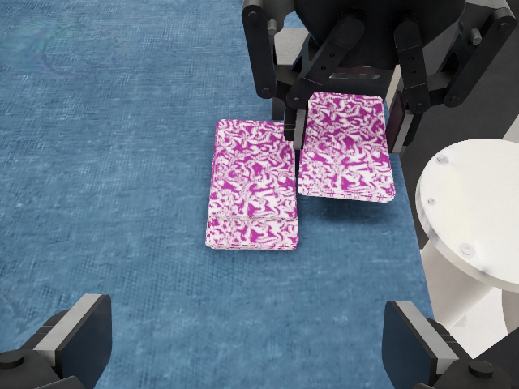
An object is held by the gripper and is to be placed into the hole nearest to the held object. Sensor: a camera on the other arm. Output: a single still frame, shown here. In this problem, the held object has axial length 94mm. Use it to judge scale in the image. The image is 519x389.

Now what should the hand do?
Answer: Tilt the object's back end 2 degrees right, pivoting on its leading end. Move the object 3.3 mm left and 11.3 mm toward the camera. Then guide it straight in.
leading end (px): (340, 94)
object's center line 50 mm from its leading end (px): (344, 146)
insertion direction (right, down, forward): [0.01, -0.82, 0.58]
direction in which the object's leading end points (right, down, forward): [0.05, -0.82, 0.57]
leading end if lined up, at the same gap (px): (334, 83)
